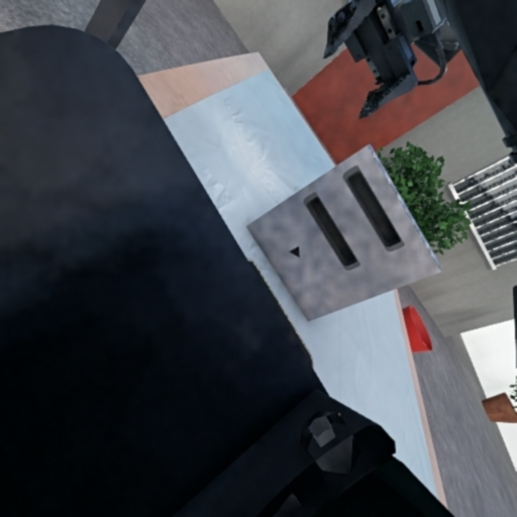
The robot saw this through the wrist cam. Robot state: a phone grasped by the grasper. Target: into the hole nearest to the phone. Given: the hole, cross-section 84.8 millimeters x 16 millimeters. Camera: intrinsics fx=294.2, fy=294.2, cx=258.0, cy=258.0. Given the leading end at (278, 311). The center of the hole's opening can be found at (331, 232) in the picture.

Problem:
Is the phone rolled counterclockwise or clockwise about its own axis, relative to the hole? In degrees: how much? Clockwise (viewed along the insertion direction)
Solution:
0°
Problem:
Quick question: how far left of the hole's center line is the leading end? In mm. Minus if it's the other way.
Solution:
+1.6
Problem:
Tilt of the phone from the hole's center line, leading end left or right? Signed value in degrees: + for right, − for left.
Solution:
0
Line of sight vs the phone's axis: 34°
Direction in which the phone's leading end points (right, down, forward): [0.40, -0.30, 0.87]
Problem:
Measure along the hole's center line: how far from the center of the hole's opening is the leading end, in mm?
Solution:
Unclear from this far: probably 149 to 184 mm. A closer look would help.
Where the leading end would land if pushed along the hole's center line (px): (329, 232)
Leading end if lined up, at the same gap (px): (280, 312)
